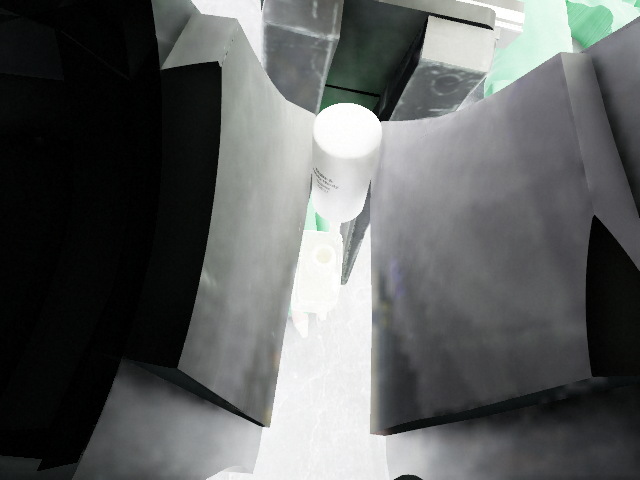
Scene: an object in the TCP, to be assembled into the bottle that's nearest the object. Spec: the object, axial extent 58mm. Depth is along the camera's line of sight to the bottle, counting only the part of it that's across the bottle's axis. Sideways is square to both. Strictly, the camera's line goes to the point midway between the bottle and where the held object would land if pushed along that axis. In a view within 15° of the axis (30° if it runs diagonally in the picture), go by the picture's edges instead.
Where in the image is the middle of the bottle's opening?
[323, 255]
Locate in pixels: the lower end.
[333, 236]
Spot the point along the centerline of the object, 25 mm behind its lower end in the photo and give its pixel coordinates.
[337, 203]
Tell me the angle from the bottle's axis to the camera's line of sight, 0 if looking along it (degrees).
21.9°
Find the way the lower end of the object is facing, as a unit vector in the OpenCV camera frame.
[-0.02, 0.40, 0.92]
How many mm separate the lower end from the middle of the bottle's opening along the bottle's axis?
21 mm
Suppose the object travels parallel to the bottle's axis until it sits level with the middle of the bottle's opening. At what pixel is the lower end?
[323, 256]
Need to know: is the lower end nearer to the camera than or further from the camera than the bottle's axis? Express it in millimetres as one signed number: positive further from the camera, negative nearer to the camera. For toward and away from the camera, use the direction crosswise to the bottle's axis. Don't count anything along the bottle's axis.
0
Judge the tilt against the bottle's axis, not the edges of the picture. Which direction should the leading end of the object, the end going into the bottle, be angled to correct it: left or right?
left
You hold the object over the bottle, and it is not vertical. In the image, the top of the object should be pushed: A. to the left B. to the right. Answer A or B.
B
